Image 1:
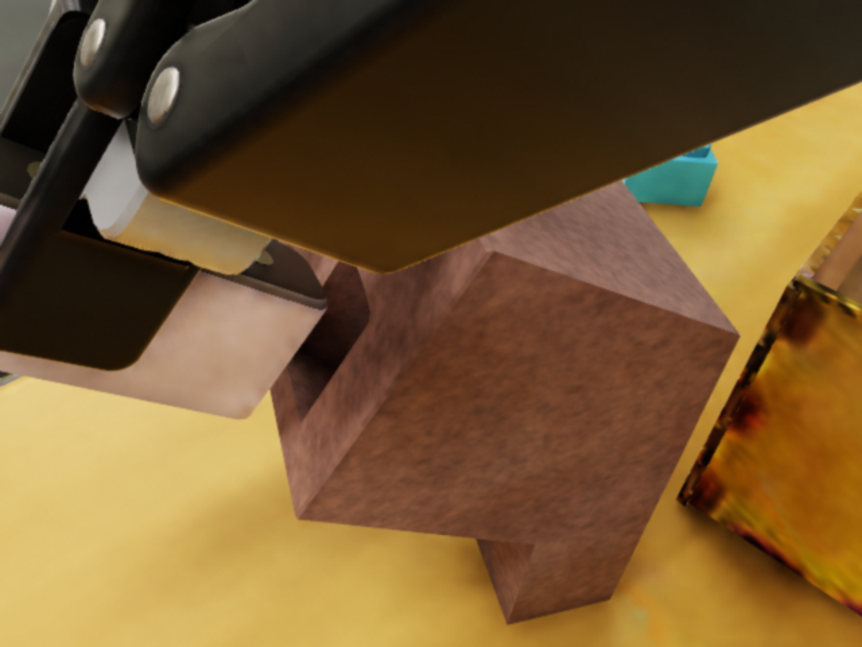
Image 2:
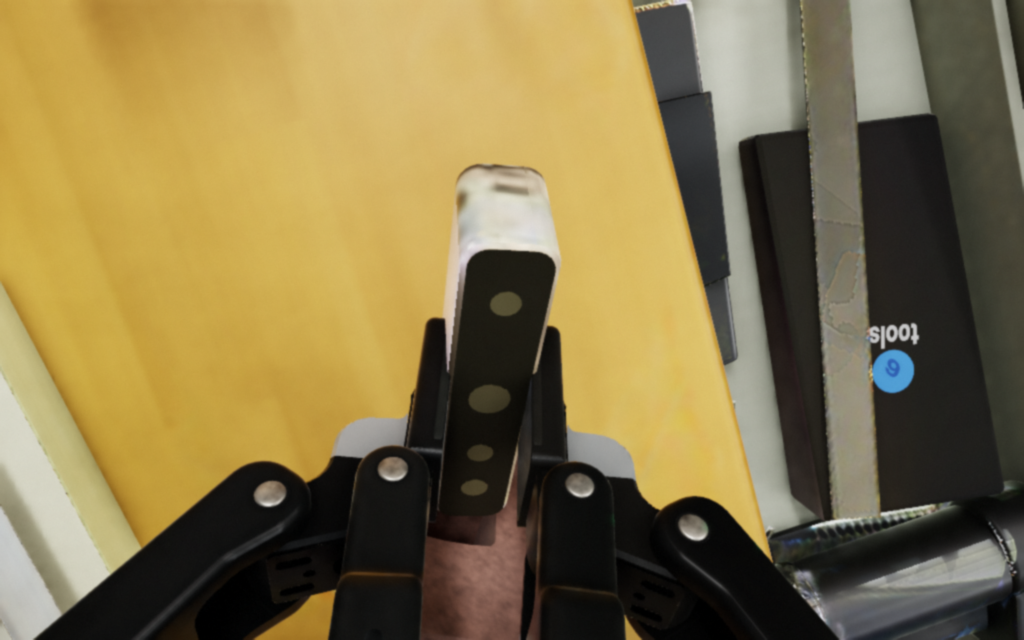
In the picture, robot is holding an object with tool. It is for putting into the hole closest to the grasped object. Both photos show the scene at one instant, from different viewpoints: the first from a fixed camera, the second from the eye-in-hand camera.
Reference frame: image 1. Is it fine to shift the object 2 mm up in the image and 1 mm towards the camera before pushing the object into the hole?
No. Swing the object's back end 2.9° down in the image and 9.7° away from the camera, pivoting on its leading end. Turn it 6.7° clockwise, as seen from its back end. Then make that move, and slide it straight in.
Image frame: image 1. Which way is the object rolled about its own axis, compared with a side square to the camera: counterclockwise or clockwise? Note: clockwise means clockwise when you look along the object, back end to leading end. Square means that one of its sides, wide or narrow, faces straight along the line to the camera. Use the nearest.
clockwise
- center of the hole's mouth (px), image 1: [324, 333]
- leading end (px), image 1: [282, 335]
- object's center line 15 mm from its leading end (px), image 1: [204, 312]
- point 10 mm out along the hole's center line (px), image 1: [271, 320]
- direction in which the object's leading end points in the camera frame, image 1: [0.70, 0.25, 0.67]
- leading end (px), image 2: [466, 474]
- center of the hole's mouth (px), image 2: [460, 500]
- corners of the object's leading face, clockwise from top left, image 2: [436, 434], [492, 435], [499, 518], [437, 518]
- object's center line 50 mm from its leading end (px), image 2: [489, 329]
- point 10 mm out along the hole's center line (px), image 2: [468, 473]
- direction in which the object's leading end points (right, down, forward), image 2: [-0.13, 0.73, 0.67]
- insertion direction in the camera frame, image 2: [-0.23, 0.80, 0.55]
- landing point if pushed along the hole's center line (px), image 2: [461, 493]
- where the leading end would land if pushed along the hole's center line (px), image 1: [318, 344]
